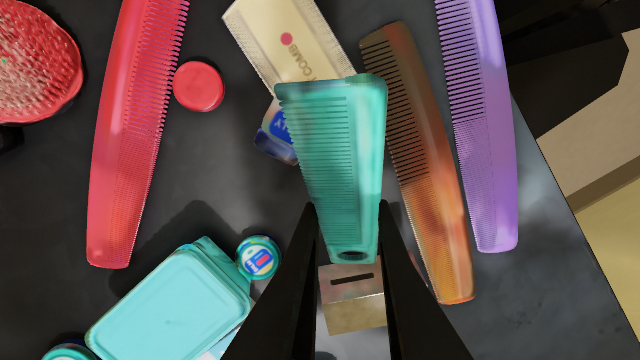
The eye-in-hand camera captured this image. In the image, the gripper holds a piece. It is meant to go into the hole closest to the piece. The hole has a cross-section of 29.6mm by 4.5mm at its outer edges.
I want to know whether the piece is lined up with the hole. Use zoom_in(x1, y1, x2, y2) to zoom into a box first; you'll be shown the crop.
zoom_in(200, 60, 460, 320)
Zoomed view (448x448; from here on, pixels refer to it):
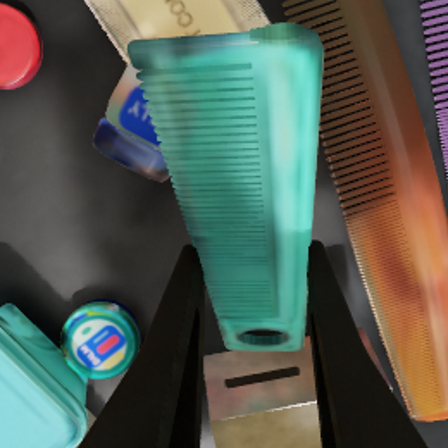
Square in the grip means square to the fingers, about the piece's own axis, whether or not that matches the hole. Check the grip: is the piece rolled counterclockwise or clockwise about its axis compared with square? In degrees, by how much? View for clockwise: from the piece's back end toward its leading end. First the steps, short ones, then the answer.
Across its leading end, its midline runs from (227, 346) to (302, 346)
Square in the fingers, that would run from (227, 347) to (302, 346)
So it's rolled about 1° clockwise
Answer: Clockwise, 1°
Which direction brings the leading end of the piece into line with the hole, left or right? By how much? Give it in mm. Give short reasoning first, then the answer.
Leading end at (264, 346), hole at (262, 377)
Gap along the axis ≈ 16.3 mm
Pushed straight in, it lands at (268, 376)
Its miss has a component of 7.0 px right
Scale that way ≈ 2.6 px/mm
Offset = 7.0 / 2.6 = 2.7 mm
Answer: Left, 2.7 mm
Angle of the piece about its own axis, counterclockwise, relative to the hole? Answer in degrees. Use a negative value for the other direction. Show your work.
Across its leading end, its midline runs from (227, 346) to (302, 346)
Matched to the hole, that would run from (228, 354) to (301, 339)
So it's rolled about 12° clockwise
Answer: -12
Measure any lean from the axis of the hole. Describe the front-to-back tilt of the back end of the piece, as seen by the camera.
Leaning toward the camera
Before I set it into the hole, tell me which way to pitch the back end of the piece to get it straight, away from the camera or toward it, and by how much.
Away from the camera by 26°
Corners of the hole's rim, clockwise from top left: (223, 379), (298, 365), (301, 374), (225, 389)
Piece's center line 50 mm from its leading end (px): (257, 295)
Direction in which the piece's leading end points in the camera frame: [0.14, 0.52, 0.84]
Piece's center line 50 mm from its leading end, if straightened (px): (249, 237)
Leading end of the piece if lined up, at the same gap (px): (257, 347)
